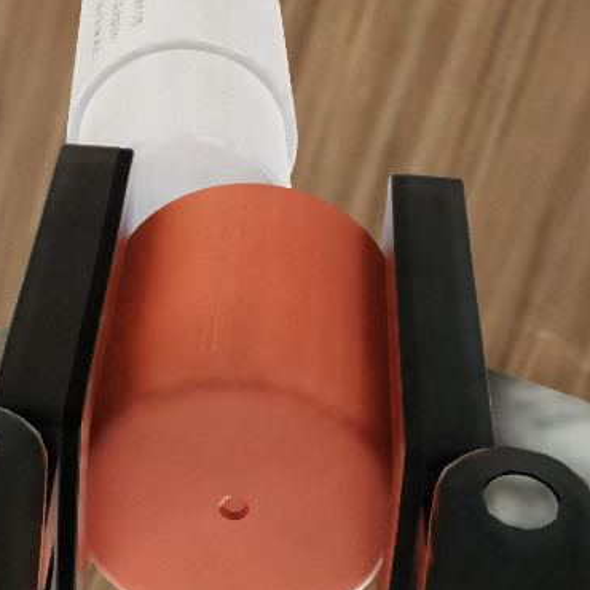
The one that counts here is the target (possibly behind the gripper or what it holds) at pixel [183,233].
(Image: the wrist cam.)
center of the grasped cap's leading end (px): (253, 306)
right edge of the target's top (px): (296, 227)
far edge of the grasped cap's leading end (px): (258, 424)
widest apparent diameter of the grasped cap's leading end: 291 px
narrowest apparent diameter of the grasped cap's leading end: 240 px
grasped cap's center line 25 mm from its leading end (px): (234, 501)
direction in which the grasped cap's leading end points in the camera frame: [0.06, -0.37, 0.93]
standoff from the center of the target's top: 19.0 mm
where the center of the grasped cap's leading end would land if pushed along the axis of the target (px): (244, 199)
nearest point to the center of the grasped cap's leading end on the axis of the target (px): (184, 343)
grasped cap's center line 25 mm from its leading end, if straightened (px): (268, 488)
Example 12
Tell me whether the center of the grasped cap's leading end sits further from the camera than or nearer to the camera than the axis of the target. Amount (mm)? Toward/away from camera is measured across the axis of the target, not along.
nearer, 3.5 mm
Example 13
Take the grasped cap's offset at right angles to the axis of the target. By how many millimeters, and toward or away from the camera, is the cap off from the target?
3.5 mm toward the camera.
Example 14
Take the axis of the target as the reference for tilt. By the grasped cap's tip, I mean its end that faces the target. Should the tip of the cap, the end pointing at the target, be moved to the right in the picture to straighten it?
No
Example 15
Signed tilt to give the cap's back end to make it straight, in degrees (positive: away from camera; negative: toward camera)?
-3°
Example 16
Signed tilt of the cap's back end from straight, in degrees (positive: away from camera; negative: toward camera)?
+3°
